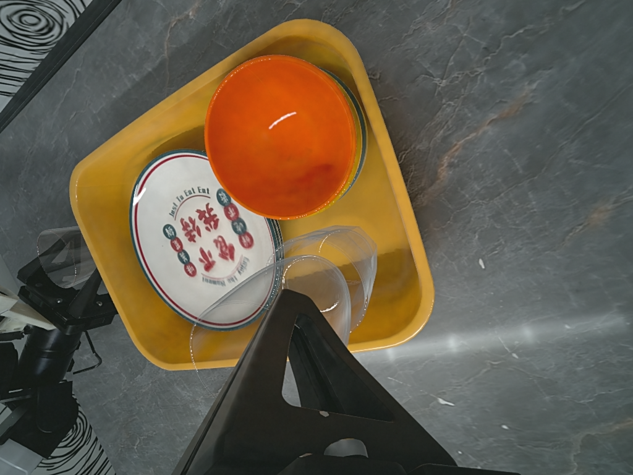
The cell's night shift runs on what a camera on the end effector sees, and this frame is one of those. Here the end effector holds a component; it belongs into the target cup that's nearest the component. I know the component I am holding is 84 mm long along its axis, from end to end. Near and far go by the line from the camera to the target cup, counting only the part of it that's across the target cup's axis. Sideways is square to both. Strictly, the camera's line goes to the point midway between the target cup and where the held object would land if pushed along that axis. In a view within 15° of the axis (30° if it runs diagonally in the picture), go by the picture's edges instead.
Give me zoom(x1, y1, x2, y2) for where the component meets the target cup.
zoom(220, 130, 450, 360)
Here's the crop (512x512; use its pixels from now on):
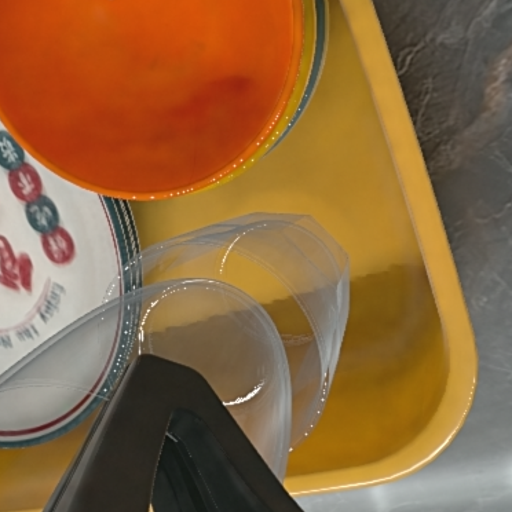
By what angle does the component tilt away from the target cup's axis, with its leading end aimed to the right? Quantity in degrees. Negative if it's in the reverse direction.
-6
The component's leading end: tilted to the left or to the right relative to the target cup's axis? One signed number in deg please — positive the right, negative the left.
-6
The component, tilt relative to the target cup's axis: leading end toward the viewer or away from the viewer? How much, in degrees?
0°
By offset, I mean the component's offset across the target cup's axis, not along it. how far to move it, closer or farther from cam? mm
farther, 11.8 mm
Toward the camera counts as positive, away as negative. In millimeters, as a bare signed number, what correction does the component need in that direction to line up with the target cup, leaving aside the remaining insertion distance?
-11.8
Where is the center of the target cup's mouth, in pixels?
(205, 358)
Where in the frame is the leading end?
(209, 346)
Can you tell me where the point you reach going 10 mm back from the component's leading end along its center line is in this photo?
(199, 362)
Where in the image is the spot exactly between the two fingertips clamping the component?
(150, 391)
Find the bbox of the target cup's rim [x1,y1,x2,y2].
[103, 244, 321, 464]
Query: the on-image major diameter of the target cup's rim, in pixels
238
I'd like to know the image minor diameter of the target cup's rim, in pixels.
197
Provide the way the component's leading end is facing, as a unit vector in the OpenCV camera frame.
[0.31, -0.34, 0.89]
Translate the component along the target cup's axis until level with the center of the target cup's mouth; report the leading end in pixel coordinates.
(222, 333)
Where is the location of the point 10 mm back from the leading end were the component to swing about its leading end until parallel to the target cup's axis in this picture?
(196, 359)
